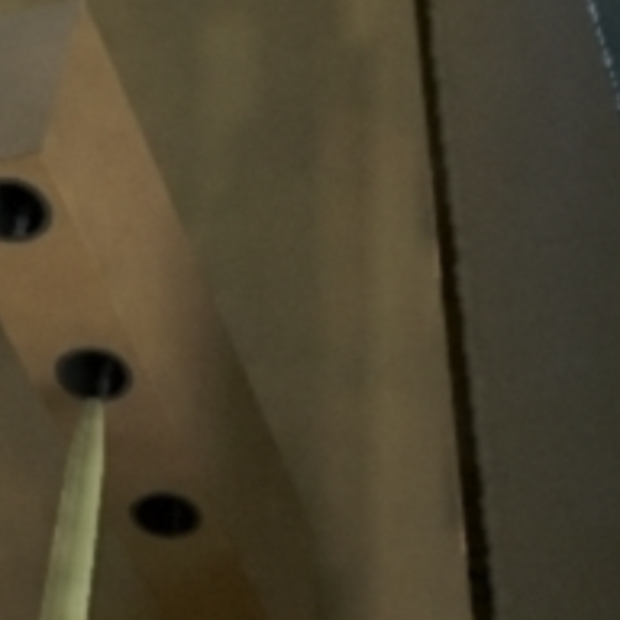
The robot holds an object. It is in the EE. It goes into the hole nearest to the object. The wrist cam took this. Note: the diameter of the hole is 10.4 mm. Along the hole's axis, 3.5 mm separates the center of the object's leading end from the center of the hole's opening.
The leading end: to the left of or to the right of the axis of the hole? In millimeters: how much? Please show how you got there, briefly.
Leading end at (93, 402), hole at (93, 375)
Gap along the axis ≈ 3.5 mm
Pushed straight in, it lands at (96, 386)
Its miss has a component of 4.4 px to the right
Scale that way ≈ 6.09 px/mm
Offset = 4.4 / 6.09 = 0.7 mm
Answer: 0.7 mm right
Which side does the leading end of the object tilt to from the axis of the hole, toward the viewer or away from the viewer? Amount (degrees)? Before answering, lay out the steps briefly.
If it were straight, the object would be seen about 49° from end-on
It's seen about 31° from end-on
Its rear end leans 49 - 31 = 18° toward the viewer, so its leading end points away from the viewer
Answer: 18° away
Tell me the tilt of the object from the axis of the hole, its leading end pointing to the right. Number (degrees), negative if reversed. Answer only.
-1
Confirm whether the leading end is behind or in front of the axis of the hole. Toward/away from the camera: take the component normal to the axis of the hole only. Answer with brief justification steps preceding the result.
Leading end at (93, 402), hole at (93, 375)
Gap along the axis ≈ 3.5 mm
Pushed straight in, it lands at (96, 386)
Its miss has a component of 10.4 px away from the viewer
Scale that way ≈ 4.18 px/mm
Offset = 10.4 / 4.18 = 2.5 mm
Answer: behind
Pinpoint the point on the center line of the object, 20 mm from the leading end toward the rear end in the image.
(83, 474)
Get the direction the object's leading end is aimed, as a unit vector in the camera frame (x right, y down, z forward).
[0.05, -0.29, 0.96]
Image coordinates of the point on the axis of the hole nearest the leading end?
(91, 391)
